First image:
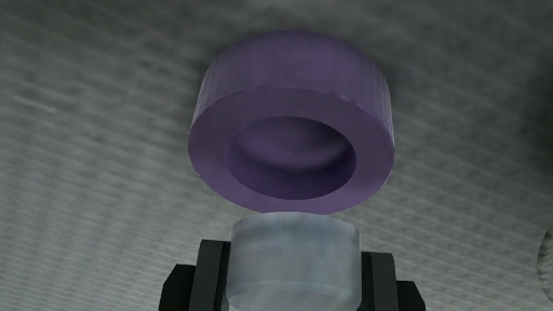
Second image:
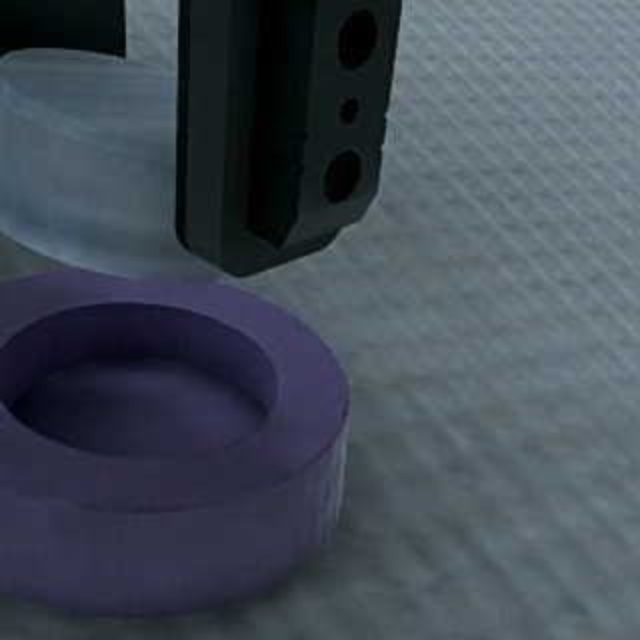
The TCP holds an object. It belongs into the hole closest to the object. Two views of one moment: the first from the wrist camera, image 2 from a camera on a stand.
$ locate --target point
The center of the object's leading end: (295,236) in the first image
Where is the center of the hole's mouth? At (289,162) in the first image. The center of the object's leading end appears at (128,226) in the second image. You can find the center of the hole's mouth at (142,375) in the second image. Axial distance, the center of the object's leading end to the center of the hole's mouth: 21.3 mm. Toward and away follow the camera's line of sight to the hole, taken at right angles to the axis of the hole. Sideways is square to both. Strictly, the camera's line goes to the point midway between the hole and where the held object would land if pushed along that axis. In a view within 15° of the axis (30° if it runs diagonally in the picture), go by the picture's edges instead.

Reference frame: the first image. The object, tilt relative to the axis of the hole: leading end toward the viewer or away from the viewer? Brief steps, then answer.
Leading end at (295,236)
10 mm back along its center line: (293,277)
If it were straight, that would be at (293,274)
The difference has a component of 3.9 px away from the viewer
At about 1.98 px/mm, that's 3.9 / 1.98 = 2.0 mm
Its tail end leans asin(2.0 / 10) = 12° that way, so its leading end points toward the viewer
So: Toward
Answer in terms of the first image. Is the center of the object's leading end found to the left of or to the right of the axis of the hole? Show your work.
Leading end at (295,236), hole at (289,162)
Gap along the axis ≈ 21.3 mm
Pushed straight in, it lands at (299,167)
Its miss has a component of 10.0 px to the right
Scale that way ≈ 3.76 px/mm
Offset = 10.0 / 3.76 = 2.7 mm
So: Right
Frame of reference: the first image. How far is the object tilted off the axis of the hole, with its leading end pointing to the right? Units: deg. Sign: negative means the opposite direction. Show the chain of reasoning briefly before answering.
Leading end at (295,236)
10 mm back along its center line: (293,277)
If it were straight, that would be at (293,274)
The difference has a component of 0.8 px to the right
At about 4.34 px/mm, that's 0.8 / 4.34 = 0.2 mm
Its tail end leans asin(0.2 / 10) = 1° that way, so its leading end points to the left
So: -1
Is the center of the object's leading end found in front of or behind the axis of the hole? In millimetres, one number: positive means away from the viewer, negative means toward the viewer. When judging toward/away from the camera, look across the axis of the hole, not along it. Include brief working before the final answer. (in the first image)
The first image: leading end at (295,236), hole at (289,162)
The second image: leading end at (128,226), hole at (142,375)
Let g be the gap along the axis, d the offset away from the first image's camera, and s the offset to the right in the first image
s ≈ 2.7 mm
In the first image it looks 17.8 mm out along the axis: 0.78 g + 0.63 d - 0.01 s = 17.8
In the second image it looks -0.4 mm across the axis (right is positive): 0.72 d - 0.69 s = -0.4
Solving: g = 21.2 mm, d = 2.0 mm
So: 2.0
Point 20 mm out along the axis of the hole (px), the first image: (284,226)
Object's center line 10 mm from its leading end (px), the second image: (135,150)
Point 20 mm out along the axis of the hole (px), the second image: (134,249)
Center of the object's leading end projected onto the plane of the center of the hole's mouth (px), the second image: (137,361)
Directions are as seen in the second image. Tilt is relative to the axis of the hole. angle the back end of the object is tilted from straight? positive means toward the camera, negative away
-9°
